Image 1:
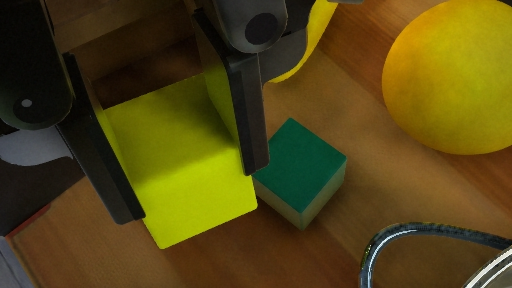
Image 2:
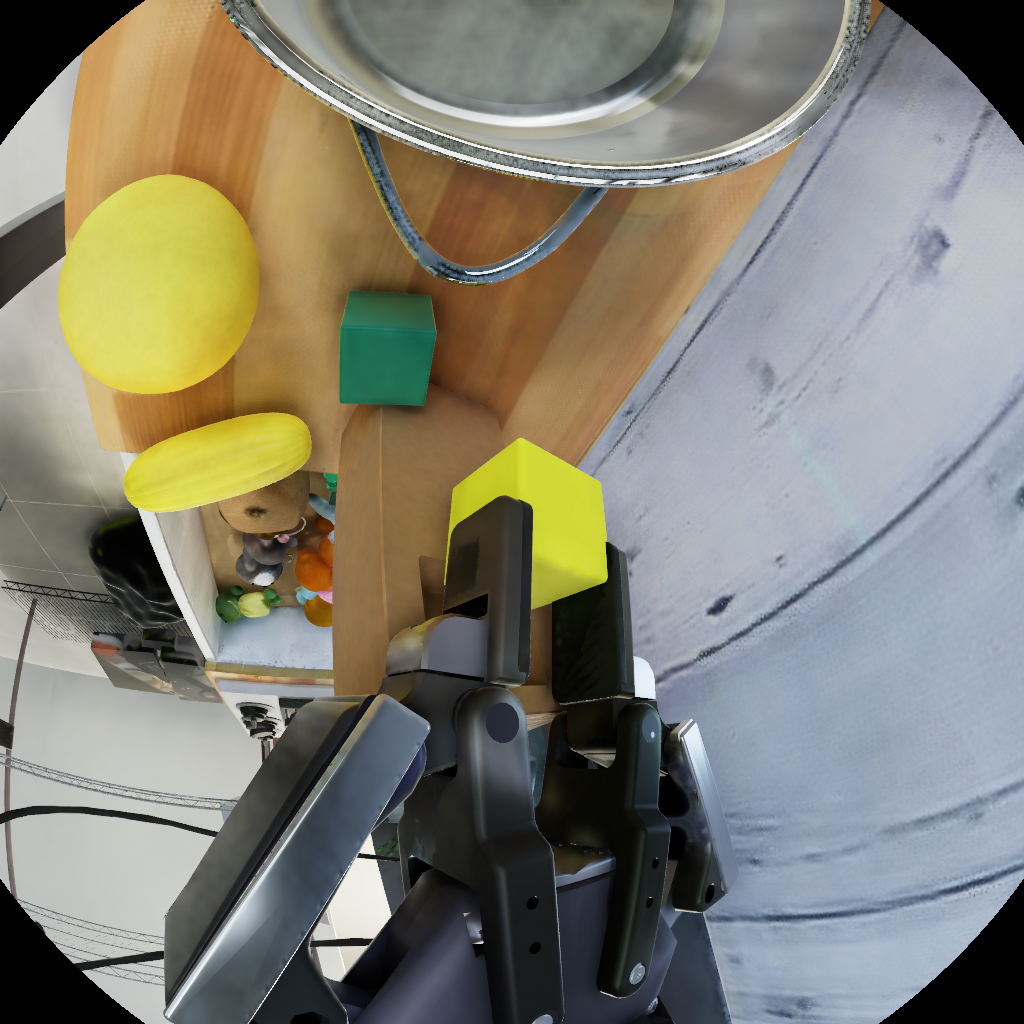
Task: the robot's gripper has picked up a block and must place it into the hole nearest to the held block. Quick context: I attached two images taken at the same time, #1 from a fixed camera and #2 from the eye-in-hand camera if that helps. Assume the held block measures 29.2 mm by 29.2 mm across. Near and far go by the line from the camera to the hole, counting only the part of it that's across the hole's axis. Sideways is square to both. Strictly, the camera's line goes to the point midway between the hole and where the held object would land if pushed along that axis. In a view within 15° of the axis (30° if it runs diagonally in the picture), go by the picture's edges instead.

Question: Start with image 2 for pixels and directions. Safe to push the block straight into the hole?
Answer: Not yet. Tilt the block's back end 10.8° toward the top of the picture and 8.1° further from the camera, pivoting on its leading end. Roll it 5.4° anticlockwise, as seen from its back end. Move the block 13.5 mm toward the bottom of the picture and 13.8 mm nearer to the camera. Then guide it straight in.
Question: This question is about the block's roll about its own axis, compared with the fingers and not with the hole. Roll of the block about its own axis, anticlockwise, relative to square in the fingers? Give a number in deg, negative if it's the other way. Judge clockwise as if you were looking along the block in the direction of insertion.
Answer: 1.3
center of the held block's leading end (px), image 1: (167, 125)
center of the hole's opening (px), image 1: (146, 68)
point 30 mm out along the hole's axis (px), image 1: (190, 163)
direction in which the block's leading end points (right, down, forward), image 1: [-0.39, -0.69, 0.61]
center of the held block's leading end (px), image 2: (491, 550)
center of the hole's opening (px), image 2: (483, 622)
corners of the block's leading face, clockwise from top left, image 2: (451, 487), (530, 520), (531, 611), (442, 587)
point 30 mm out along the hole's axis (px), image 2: (560, 564)
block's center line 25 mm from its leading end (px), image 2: (555, 516)
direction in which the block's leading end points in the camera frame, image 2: [-0.64, 0.38, 0.67]
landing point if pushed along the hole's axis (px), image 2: (478, 562)
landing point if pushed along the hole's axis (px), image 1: (159, 107)
